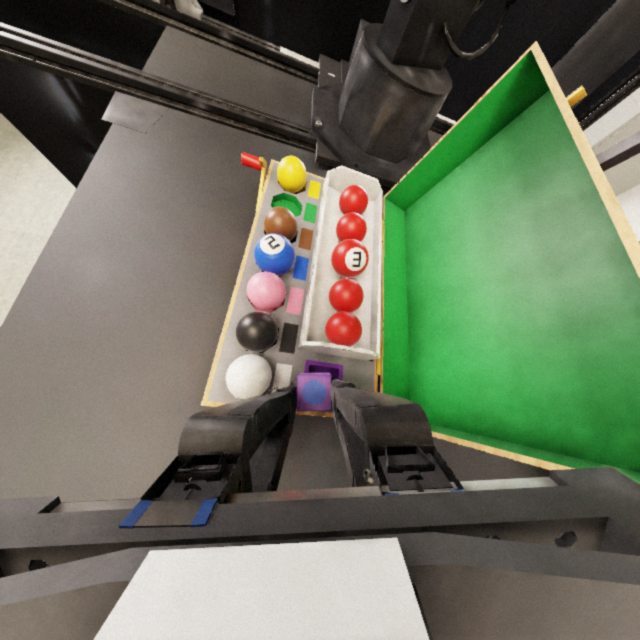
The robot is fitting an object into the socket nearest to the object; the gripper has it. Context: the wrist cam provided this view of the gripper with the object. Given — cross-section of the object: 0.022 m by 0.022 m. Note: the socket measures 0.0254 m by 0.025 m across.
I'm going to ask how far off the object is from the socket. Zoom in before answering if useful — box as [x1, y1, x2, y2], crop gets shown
[270, 340, 370, 440]
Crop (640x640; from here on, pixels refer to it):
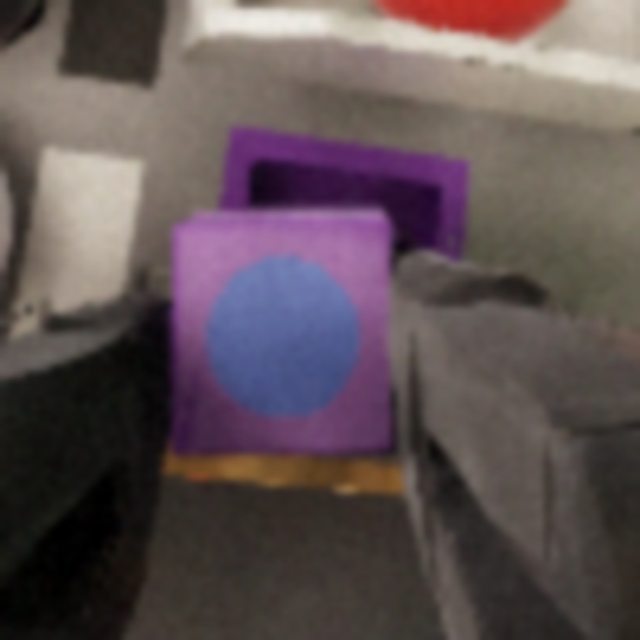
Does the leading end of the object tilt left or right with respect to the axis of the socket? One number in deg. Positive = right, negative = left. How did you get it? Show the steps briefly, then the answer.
Leading end at (290, 308)
20 mm back along its center line: (283, 333)
If it were straight, that would be at (337, 316)
The difference has a component of 51.7 px left
At about 9.7 px/mm, that's 51.7 / 9.7 = 5.3 mm
Its rear end leans asin(5.3 / 20) = 15° that way, so its leading end points right
Answer: 15
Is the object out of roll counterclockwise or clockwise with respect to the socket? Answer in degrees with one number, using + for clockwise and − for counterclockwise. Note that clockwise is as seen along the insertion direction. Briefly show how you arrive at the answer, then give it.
Across its leading end, its midline runs from (195, 309) to (386, 307)
Matched to the socket, that would run from (196, 293) to (385, 323)
So it's rolled about 9° counterclockwise
Answer: -9
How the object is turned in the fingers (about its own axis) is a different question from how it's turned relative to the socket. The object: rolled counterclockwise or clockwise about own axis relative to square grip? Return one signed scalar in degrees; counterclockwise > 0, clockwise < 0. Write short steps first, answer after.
Across its leading end, its midline runs from (195, 309) to (386, 307)
Square in the fingers, that would run from (195, 313) to (386, 303)
So it's rolled about 2° clockwise
Answer: -2
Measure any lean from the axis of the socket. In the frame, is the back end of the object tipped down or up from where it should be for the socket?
down
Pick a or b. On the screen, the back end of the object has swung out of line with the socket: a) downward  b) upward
a
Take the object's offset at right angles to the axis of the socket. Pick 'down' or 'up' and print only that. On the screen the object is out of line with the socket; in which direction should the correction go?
up
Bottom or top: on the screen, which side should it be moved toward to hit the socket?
top
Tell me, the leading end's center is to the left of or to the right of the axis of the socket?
Left
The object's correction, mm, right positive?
7.9 mm
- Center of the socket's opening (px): (338, 274)
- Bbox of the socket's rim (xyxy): [222, 155, 445, 395]
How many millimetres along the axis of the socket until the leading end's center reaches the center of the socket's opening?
Can't tell exactly at this size: roughly 5 to 22 mm. A closer look would settle it.
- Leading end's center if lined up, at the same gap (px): (356, 275)
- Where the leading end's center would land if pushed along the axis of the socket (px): (275, 306)
